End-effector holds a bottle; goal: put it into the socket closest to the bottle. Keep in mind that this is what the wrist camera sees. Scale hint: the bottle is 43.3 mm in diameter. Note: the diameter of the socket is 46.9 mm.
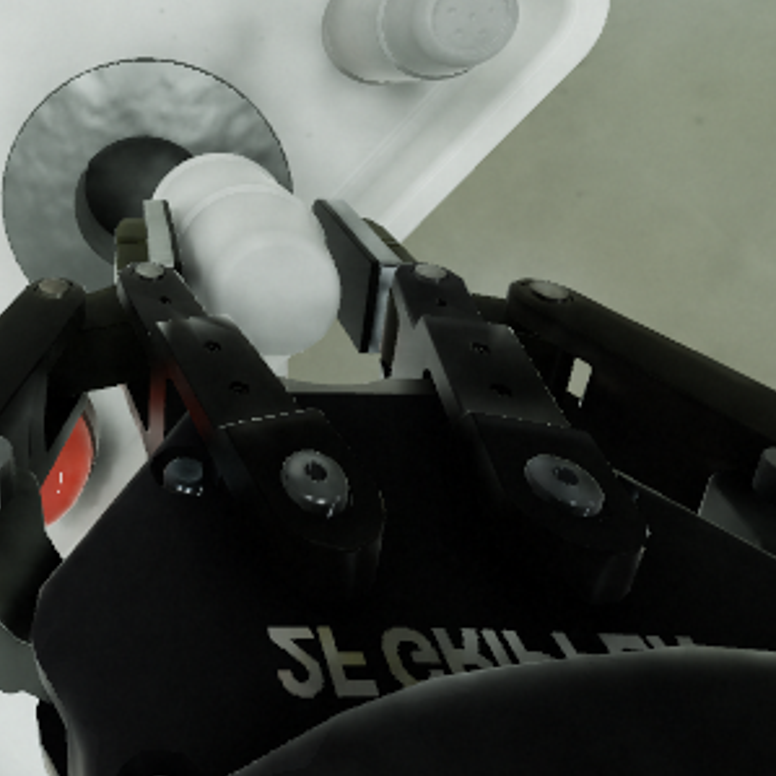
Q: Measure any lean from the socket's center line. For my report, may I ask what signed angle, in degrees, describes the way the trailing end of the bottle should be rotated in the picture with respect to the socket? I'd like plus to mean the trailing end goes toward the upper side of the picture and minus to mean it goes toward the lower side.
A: -2°
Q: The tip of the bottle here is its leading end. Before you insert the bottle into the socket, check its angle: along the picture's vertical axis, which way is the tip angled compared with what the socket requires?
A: Down
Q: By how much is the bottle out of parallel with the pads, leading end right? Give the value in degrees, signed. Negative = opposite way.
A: 0
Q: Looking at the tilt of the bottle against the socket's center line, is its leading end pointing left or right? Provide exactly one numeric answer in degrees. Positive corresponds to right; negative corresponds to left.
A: -5
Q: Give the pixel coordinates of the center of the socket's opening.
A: [143, 205]
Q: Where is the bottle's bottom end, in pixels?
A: [217, 221]
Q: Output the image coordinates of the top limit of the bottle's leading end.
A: [218, 152]
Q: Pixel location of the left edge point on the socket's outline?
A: [74, 203]
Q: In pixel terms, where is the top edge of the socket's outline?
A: [144, 135]
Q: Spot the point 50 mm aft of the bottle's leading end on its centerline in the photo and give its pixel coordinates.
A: [255, 270]
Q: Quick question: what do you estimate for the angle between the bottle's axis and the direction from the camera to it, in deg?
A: 16 deg
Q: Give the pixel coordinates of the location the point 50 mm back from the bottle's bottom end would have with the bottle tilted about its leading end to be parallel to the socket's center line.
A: [237, 277]
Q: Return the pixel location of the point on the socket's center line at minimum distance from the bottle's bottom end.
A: [143, 214]
